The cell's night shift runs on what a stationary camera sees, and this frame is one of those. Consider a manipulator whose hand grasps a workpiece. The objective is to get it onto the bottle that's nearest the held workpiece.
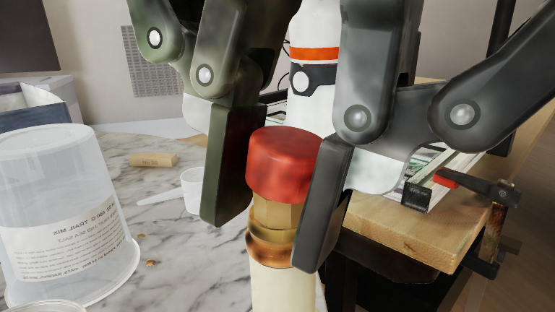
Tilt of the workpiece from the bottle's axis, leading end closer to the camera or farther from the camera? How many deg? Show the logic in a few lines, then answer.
Leading end at x=283, y=180
10 mm back along its center line: x=289, y=152
If it were straight, that would be at x=283, y=150
The difference has a component of 0.9 px closer to the camera
At about 1.25 px/mm, that's 0.9 / 1.25 = 0.7 mm
Its top leans asin(0.7 / 10) = 4° that way, so its leading end points farther from the camera
Final answer: Farther, 4 degrees
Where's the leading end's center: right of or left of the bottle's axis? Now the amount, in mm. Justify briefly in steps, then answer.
Leading end at x=283, y=180, bottle at x=282, y=186
Gap along the axis ≈ 4.7 mm
Pushed straight on, it lands at x=284, y=194
Its miss has a component of 1.8 px right
Scale that way ≈ 3.1 px/mm
Offset = 1.8 / 3.1 = 0.6 mm
Final answer: Right, 0.6 mm
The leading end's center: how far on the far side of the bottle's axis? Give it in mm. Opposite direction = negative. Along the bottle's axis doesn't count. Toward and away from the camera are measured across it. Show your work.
Leading end at x=283, y=180, bottle at x=282, y=186
Gap along the axis ≈ 4.7 mm
Pushed straight on, it lands at x=284, y=194
Its miss has a component of 7.5 px closer to the camera
Scale that way ≈ 1.48 px/mm
Offset = 7.5 / 1.48 = 5.1 mm
Final answer: -5.1
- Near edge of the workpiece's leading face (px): x=283, y=203
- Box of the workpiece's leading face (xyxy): [245, 161, 322, 204]
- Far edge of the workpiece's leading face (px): x=283, y=162
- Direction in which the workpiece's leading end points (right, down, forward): [-0.17, 0.88, 0.44]
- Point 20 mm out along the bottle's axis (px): x=280, y=128
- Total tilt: 12 degrees
